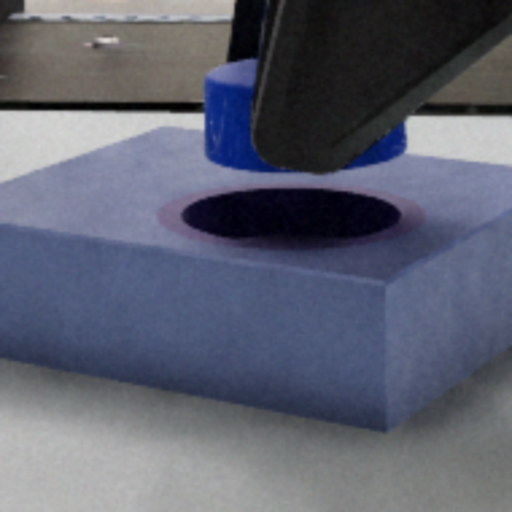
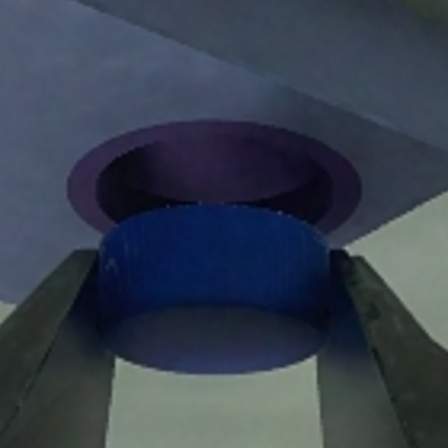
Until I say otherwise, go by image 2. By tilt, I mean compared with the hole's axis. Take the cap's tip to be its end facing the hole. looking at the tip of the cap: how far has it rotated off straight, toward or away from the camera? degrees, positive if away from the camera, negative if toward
-2°

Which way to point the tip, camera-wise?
Away from the camera.

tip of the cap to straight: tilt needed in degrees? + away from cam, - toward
+2°

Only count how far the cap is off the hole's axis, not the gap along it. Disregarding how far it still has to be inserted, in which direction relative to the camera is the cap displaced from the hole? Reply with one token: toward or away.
toward

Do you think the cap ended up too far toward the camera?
Yes

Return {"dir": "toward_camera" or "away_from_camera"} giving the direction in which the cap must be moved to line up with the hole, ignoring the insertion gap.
{"dir": "away_from_camera"}
